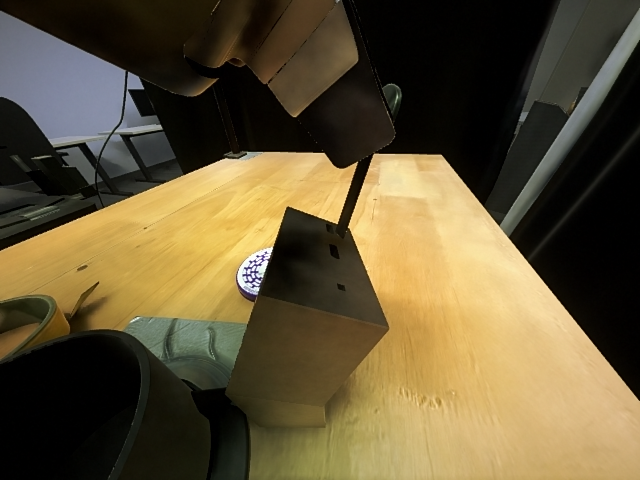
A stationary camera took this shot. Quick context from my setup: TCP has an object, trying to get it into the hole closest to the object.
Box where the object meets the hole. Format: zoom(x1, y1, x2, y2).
zoom(300, 160, 430, 290)
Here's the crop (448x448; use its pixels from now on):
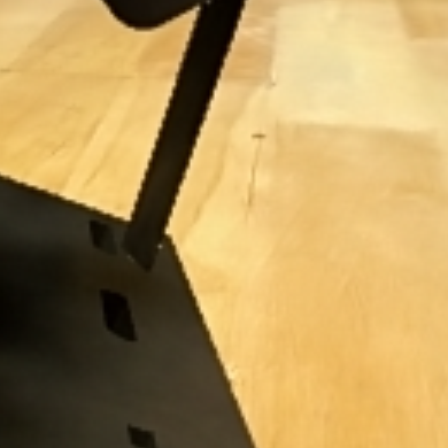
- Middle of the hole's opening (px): (117, 314)
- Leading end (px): (133, 261)
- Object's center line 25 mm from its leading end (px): (204, 45)
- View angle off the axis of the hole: 62.9°
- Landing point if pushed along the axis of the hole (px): (108, 311)
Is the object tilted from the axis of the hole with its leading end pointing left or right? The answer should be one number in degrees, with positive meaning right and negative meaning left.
8.6
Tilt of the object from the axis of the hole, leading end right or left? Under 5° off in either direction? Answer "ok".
Right
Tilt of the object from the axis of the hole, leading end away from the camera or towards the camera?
Towards
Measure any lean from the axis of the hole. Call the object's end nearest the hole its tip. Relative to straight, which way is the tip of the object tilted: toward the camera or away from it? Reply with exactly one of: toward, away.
toward
